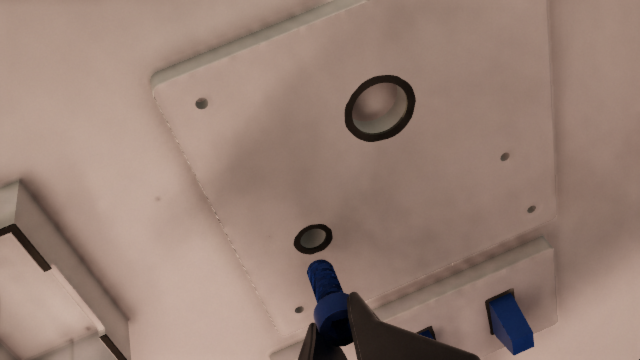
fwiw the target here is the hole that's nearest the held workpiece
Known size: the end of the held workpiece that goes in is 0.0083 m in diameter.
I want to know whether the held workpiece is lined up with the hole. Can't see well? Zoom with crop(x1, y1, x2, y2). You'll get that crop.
crop(240, 190, 410, 360)
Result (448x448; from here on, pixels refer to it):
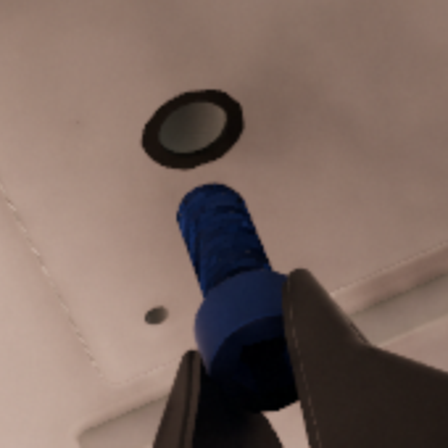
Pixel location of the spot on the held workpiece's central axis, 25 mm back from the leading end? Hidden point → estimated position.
(263, 345)
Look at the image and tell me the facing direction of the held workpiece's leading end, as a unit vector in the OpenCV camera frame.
[-0.22, -0.44, 0.87]
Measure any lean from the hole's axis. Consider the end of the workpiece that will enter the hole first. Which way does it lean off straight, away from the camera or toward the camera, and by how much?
Away from the camera, 10.1°
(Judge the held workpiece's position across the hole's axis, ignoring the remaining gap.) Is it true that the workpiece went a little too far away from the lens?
Yes
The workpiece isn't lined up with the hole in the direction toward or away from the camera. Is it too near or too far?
Too far
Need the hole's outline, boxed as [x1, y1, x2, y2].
[159, 101, 227, 157]
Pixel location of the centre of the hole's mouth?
(193, 130)
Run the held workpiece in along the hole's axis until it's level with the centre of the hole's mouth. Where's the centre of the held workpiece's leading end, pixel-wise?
(182, 146)
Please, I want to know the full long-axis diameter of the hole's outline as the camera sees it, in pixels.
72 px
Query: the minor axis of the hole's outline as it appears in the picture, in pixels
52 px
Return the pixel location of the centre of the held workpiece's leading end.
(211, 211)
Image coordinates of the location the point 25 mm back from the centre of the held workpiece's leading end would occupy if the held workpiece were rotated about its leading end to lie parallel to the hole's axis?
(279, 370)
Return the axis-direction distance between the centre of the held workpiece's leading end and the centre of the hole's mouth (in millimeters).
12.0 mm
